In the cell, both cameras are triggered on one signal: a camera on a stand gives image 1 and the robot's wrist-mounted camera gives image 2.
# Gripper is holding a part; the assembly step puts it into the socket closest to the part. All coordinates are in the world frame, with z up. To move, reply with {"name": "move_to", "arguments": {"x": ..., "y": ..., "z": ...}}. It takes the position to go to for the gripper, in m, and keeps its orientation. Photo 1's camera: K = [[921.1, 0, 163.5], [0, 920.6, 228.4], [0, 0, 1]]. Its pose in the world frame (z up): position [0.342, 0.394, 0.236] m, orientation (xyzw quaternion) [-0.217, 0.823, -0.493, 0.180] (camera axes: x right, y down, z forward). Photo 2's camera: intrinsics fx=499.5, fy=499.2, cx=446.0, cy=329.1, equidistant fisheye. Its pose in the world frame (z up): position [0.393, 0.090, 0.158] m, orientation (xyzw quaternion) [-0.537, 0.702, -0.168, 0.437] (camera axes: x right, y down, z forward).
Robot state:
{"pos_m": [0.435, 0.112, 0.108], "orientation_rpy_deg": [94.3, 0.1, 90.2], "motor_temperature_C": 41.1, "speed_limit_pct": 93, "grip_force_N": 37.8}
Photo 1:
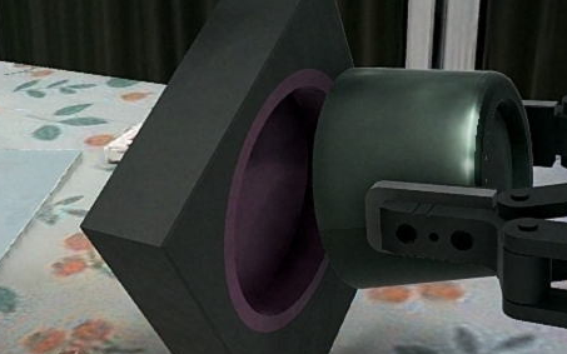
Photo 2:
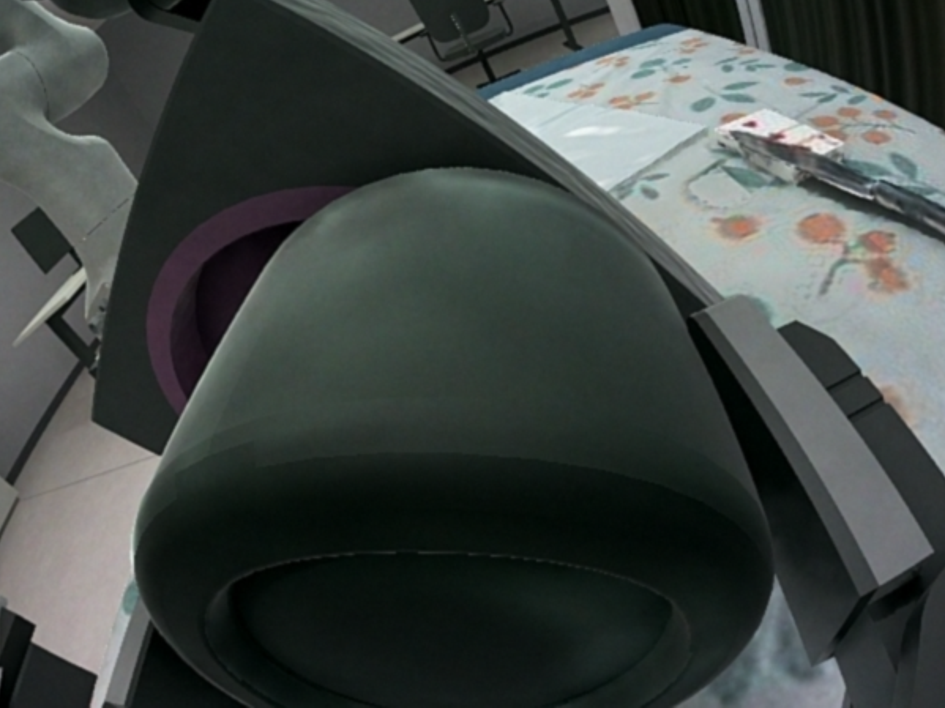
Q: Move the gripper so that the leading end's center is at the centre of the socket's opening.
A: {"name": "move_to", "arguments": {"x": 0.450, "y": 0.137, "z": 0.107}}

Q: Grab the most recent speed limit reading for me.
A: 93%
